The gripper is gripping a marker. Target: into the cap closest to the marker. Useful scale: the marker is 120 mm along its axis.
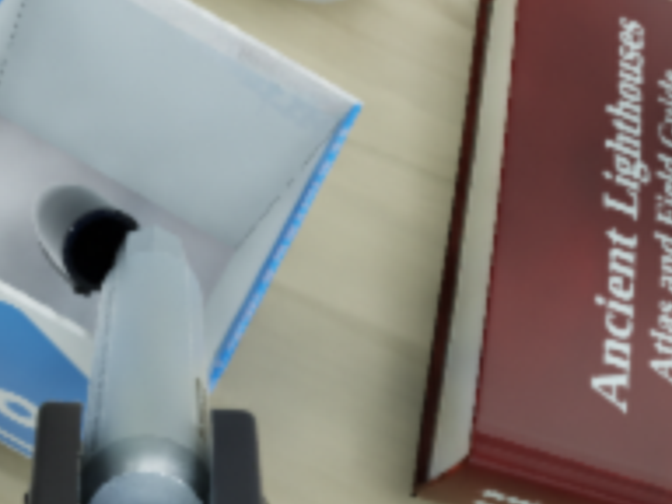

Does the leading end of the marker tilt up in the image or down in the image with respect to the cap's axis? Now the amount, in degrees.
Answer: Up, 3 degrees
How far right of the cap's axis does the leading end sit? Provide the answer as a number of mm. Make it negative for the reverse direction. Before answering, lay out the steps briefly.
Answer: Leading end at [151, 259], cap at [104, 251]
Gap along the axis ≈ 36.0 mm
Pushed straight in, it lands at [107, 222]
Its miss has a component of 3.6 px right
Scale that way ≈ 3.83 px/mm
Offset = 3.6 / 3.83 = 0.9 mm
Final answer: 0.9
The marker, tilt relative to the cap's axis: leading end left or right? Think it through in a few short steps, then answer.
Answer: Leading end at [151, 259]
50 mm back along its center line: [147, 345]
If it were straight, that would be at [231, 327]
The difference has a component of 79.8 px left
At about 4.97 px/mm, that's 79.8 / 4.97 = 16.1 mm
Its rear end leans asin(16.1 / 50) = 19° that way, so its leading end points right
Final answer: Right
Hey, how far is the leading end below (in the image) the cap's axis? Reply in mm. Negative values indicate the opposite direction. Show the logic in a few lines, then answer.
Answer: Leading end at [151, 259], cap at [104, 251]
Gap along the axis ≈ 36.0 mm
Pushed straight in, it lands at [107, 222]
Its miss has a component of 28.8 px up in the image
Scale that way ≈ 3.83 px/mm
Offset = 28.8 / 3.83 = 7.5 mm
Final answer: -7.5
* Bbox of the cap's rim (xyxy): [70, 217, 138, 284]
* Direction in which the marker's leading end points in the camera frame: [-0.05, -0.34, 0.94]
